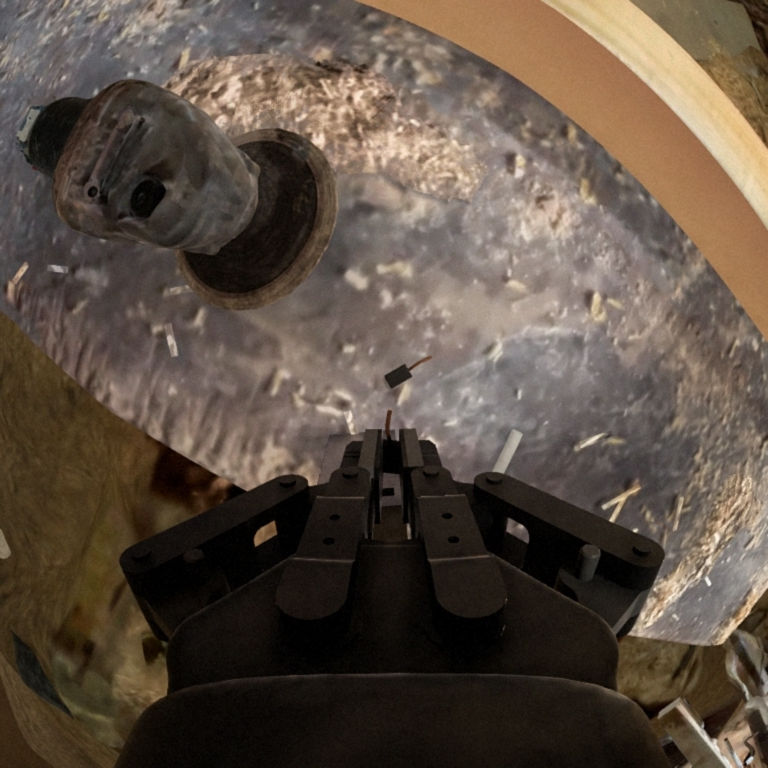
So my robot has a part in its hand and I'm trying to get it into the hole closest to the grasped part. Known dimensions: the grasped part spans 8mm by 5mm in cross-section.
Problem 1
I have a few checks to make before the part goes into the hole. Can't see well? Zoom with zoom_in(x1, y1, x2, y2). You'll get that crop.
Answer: zoom_in(300, 380, 450, 530)
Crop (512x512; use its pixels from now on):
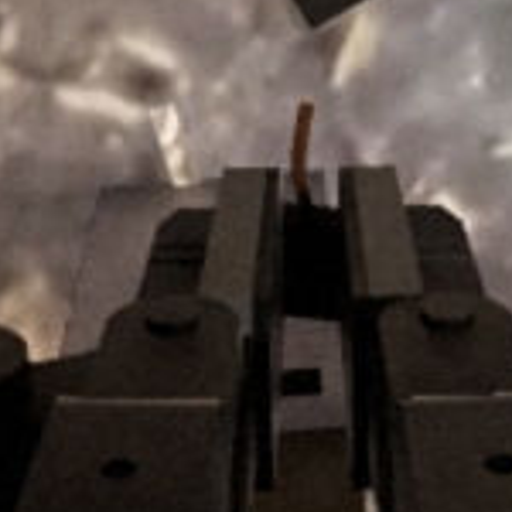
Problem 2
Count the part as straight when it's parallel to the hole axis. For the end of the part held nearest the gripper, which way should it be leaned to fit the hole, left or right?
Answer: left
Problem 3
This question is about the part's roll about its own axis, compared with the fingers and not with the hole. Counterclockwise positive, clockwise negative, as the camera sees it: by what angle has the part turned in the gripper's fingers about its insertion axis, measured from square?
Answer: -12°
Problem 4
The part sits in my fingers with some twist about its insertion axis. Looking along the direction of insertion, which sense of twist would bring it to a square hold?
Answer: Counterclockwise
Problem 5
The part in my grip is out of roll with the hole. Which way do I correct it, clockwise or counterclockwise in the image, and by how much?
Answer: Counterclockwise, by 15°.
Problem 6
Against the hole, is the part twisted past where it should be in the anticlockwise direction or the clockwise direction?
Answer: clockwise
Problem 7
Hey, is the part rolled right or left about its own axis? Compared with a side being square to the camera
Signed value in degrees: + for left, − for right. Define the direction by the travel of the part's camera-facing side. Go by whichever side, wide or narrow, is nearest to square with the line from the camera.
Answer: 12
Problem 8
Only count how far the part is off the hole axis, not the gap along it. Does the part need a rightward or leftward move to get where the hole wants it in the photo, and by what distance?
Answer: Leftward, 4.3 mm
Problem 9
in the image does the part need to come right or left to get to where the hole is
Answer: left
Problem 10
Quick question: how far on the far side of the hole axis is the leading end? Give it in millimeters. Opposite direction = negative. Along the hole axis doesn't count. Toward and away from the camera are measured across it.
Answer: -0.2
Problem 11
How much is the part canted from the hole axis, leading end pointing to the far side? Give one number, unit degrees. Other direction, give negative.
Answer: 8
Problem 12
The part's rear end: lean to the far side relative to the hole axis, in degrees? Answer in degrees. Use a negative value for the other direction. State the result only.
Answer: -8
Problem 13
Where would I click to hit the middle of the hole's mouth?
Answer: (283,383)
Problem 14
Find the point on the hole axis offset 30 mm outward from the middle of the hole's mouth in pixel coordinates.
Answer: (262,169)
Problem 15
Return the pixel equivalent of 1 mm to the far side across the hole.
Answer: 4.0
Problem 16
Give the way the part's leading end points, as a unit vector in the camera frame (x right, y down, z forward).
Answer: [0.02, 0.91, 0.41]
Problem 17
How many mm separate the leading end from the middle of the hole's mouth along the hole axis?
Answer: 10.8 mm
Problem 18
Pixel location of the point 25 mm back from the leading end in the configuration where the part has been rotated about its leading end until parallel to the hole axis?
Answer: (294,121)
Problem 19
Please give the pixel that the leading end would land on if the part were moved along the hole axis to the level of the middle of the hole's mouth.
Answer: (317,381)
